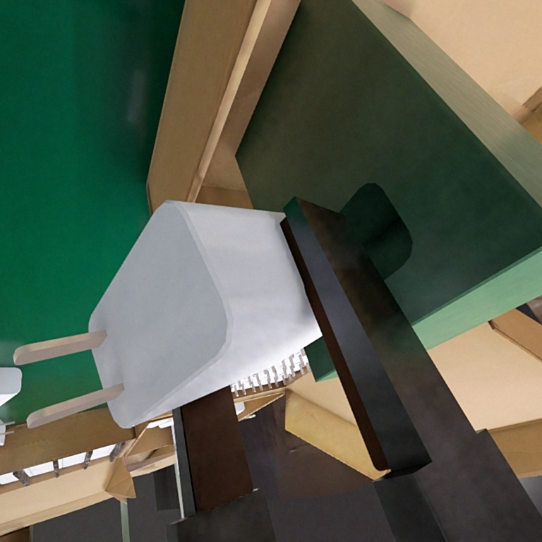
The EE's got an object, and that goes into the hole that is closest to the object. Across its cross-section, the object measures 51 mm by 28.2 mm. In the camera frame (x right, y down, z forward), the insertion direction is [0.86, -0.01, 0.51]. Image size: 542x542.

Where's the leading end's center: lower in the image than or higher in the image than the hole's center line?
lower
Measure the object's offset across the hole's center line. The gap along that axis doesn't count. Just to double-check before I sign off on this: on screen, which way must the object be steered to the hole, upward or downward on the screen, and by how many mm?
Upward, 11.1 mm
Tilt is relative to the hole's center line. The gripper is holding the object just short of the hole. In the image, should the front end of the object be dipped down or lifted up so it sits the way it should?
down
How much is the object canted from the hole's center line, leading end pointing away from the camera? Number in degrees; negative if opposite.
18
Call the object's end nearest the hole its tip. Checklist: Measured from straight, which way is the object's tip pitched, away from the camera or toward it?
The tip is pitched 18° away from the camera.
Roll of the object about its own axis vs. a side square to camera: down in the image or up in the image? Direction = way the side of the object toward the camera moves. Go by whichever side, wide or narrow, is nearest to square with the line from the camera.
up
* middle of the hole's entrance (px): [341, 261]
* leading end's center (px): [294, 297]
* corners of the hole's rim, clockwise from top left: [372, 172], [421, 250], [316, 333], [291, 268]
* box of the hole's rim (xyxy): [291, 172, 421, 333]
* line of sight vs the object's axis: 38°
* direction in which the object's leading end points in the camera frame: [0.66, -0.06, 0.75]
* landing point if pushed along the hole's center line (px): [342, 294]
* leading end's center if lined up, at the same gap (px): [293, 261]
